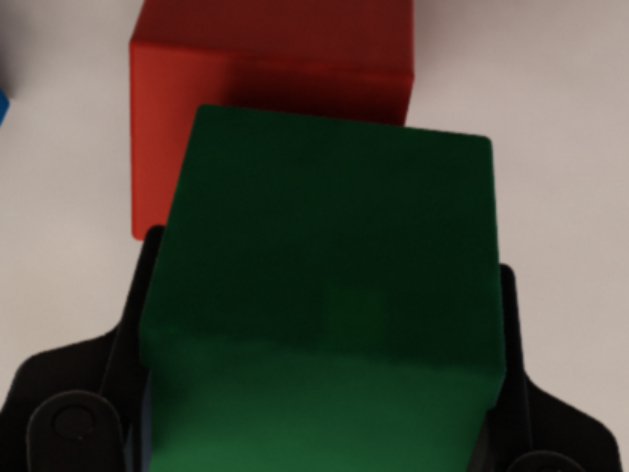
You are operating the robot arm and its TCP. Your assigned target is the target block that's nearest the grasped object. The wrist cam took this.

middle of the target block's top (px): (261, 166)
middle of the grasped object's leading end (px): (331, 217)
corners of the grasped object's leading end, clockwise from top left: (197, 98), (493, 132), (446, 319), (195, 288)
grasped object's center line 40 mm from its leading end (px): (312, 398)
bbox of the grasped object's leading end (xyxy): [195, 98, 493, 319]
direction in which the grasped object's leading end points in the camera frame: [0.10, -0.66, 0.74]
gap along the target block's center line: 6 mm
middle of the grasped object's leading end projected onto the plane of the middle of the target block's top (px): (333, 194)
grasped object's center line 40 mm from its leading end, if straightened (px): (316, 396)
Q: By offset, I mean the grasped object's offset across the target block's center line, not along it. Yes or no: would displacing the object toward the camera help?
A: Yes
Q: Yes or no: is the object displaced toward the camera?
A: No
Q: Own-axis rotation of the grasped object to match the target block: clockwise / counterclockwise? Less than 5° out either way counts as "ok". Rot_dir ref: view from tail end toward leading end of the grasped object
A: ok
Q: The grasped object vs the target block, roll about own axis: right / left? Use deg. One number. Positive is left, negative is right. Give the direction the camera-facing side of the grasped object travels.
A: +1
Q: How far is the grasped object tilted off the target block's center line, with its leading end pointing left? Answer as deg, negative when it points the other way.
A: -1
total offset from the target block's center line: 15 mm
